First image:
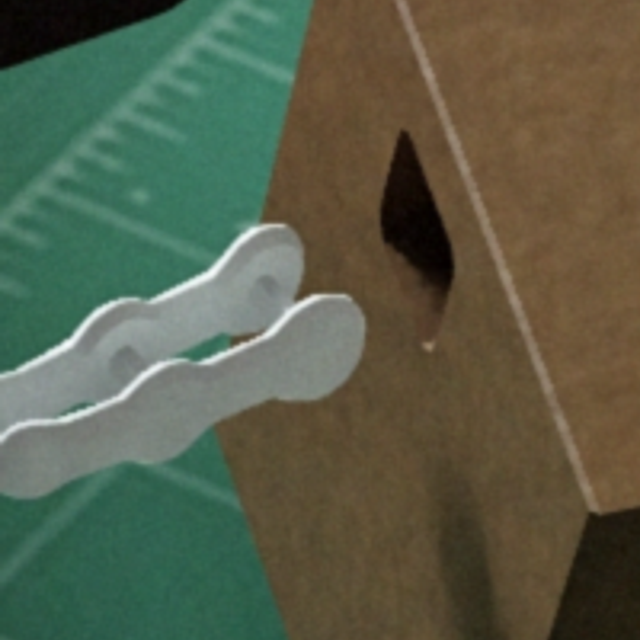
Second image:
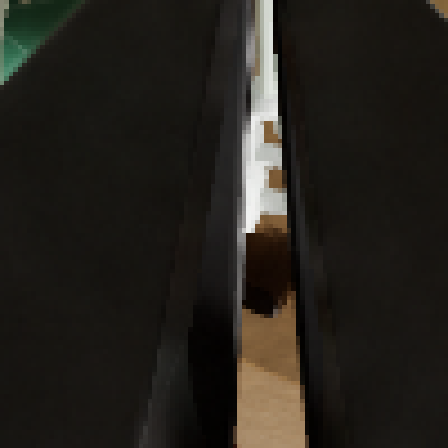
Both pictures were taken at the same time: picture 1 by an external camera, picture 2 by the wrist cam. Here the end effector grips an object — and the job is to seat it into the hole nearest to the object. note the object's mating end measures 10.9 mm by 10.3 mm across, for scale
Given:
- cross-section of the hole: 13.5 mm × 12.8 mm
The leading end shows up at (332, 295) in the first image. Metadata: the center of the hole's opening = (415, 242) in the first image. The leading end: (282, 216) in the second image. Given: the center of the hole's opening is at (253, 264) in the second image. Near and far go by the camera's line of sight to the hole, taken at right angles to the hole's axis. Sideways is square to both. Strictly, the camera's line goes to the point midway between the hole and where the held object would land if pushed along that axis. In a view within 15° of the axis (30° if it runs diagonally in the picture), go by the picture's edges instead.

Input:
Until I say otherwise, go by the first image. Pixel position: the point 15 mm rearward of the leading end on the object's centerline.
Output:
(156, 369)
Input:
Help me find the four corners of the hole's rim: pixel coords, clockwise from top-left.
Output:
(403, 117), (457, 262), (428, 365), (375, 222)
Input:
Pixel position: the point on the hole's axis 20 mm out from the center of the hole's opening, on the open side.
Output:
(150, 290)
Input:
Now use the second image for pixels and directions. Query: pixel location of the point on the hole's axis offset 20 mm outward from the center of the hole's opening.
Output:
(279, 211)
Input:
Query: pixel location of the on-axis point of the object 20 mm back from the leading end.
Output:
(272, 146)
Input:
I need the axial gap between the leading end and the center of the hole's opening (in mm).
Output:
5.1
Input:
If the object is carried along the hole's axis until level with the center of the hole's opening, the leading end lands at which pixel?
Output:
(275, 229)
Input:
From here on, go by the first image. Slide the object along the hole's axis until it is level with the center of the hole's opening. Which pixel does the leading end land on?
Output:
(399, 282)
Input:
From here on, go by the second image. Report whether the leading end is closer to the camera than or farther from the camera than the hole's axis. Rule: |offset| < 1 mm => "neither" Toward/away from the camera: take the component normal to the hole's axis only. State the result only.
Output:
farther
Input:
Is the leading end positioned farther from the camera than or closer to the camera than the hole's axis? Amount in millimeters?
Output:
6.4 mm farther
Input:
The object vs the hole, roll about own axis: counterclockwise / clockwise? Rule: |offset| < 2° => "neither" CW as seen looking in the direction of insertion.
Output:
counterclockwise
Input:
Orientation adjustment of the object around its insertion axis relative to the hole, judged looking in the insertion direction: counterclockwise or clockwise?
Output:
clockwise
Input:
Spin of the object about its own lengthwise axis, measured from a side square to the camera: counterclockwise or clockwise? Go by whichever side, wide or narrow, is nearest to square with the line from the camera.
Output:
clockwise
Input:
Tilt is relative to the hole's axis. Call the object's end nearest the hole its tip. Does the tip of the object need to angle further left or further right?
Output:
Further left
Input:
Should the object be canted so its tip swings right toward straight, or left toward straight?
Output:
Left
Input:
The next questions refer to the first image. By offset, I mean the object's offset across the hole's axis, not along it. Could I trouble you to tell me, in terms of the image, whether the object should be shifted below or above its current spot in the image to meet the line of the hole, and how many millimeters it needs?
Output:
Above, 2.7 mm
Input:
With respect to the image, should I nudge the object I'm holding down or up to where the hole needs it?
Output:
up
